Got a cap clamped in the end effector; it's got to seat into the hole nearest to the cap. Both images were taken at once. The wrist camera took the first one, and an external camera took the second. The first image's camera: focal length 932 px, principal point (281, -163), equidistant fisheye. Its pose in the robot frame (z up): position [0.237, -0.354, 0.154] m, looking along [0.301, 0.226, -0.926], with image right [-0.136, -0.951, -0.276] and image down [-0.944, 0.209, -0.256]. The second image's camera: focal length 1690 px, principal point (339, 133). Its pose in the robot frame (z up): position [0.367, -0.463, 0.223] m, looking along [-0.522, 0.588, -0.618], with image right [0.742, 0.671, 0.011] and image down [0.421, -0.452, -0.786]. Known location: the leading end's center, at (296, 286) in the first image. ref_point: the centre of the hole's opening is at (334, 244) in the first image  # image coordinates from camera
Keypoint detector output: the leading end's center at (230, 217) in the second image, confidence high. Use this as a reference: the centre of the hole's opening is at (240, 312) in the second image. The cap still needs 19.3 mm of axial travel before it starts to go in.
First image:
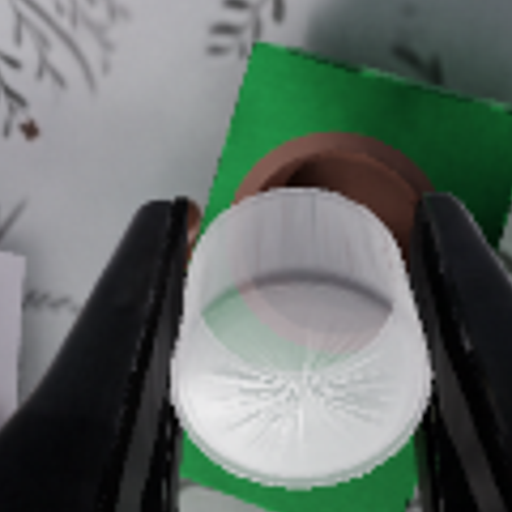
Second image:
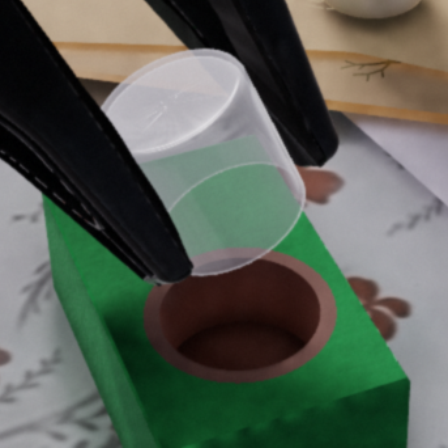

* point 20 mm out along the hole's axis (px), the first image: (297, 270)
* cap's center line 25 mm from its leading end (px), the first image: (301, 390)
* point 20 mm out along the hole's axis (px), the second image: (236, 221)
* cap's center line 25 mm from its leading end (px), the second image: (168, 101)
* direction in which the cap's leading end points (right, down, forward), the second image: [0.34, 0.73, 0.59]
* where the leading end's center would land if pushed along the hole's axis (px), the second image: (233, 304)
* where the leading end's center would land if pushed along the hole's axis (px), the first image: (332, 259)

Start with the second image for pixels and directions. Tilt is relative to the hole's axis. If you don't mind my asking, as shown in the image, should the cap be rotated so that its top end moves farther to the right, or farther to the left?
Its top end should move 20° farther to the right.

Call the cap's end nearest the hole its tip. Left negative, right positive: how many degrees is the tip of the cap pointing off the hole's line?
20°

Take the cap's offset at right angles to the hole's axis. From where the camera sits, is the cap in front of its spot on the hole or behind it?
behind

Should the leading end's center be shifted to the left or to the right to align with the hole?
right
